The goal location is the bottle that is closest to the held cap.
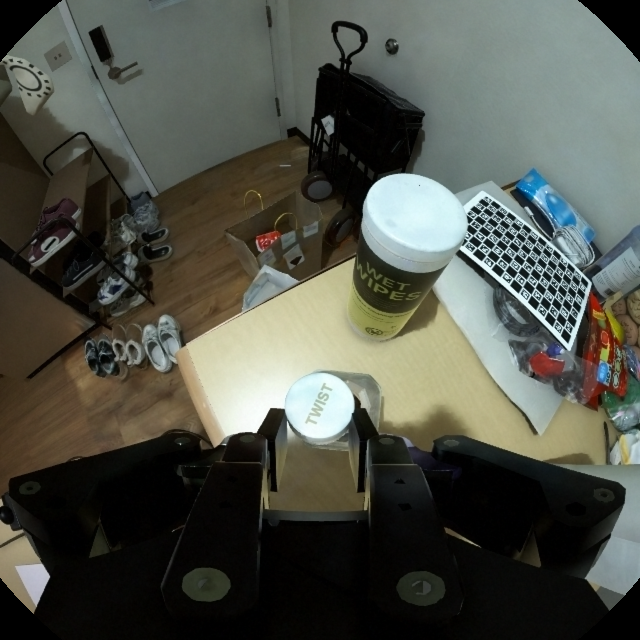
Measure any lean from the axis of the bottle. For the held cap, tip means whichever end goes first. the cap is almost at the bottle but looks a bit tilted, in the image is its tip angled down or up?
its tip is angled down.
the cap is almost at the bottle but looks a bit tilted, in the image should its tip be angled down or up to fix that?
its tip should be angled up.
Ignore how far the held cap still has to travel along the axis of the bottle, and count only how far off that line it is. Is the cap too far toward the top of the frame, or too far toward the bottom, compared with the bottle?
Too far toward the bottom
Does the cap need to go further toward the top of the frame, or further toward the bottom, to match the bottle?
Further toward the top
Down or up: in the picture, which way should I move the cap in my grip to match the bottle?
up
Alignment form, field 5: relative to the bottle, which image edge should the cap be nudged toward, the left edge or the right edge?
Right edge
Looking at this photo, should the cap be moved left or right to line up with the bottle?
It should be moved right.
